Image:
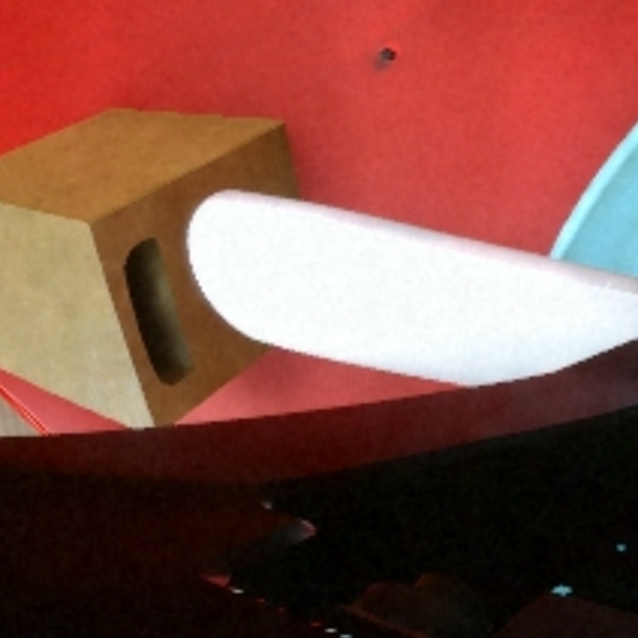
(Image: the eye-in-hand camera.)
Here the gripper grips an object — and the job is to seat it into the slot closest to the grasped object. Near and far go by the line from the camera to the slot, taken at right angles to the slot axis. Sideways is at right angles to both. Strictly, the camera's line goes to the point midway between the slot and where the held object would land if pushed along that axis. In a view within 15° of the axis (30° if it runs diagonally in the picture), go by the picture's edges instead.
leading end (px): (197, 258)
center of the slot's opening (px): (157, 316)
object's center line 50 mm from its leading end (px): (512, 317)
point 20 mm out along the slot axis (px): (246, 341)
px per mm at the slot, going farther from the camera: 4.6
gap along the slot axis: 17 mm
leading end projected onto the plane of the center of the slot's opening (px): (121, 241)
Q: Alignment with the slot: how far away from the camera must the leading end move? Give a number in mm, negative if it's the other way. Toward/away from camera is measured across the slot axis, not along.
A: 11
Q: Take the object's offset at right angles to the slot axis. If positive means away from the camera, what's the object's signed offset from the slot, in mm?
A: -11 mm
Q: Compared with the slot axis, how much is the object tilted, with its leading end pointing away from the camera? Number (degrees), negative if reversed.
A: 1
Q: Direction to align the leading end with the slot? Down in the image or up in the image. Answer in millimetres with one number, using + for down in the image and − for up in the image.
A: 10
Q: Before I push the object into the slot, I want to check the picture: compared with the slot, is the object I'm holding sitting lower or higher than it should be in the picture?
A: higher
